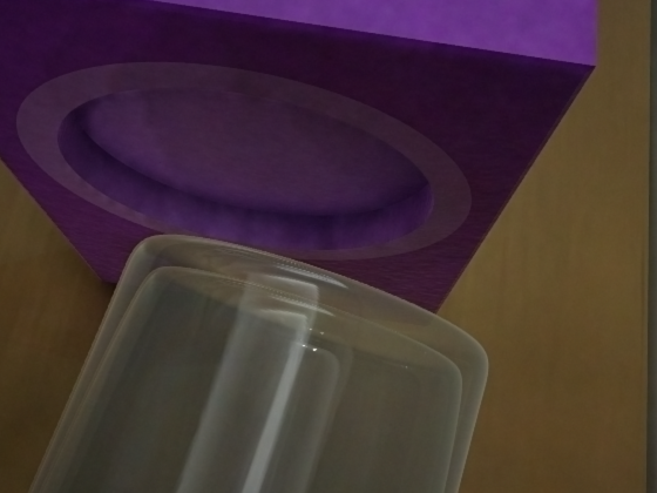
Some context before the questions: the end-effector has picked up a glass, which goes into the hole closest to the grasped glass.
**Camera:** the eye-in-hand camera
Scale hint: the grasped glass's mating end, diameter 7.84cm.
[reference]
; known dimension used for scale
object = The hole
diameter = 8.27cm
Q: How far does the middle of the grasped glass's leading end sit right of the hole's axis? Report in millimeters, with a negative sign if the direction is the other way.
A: +18.6

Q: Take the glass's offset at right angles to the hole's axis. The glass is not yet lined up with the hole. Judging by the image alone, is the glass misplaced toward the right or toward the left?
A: Toward the right

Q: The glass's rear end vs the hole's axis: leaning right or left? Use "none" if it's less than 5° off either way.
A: Left

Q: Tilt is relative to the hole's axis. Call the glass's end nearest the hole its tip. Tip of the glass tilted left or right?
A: Right

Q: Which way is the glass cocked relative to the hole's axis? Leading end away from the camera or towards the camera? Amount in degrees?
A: 8° towards

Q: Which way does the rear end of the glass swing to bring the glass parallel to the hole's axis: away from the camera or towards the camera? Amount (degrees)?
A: 8° towards
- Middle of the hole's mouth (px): (249, 185)
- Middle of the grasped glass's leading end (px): (316, 294)
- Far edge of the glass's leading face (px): (309, 313)
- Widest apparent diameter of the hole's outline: 381 px
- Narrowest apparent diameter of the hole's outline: 147 px
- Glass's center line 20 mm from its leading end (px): (286, 385)
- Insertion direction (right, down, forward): [0.12, -0.92, 0.37]
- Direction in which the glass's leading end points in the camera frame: [0.30, -0.92, 0.26]
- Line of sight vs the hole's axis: 68°
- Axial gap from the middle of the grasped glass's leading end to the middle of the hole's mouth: 22.5 mm
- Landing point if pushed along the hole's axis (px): (331, 198)
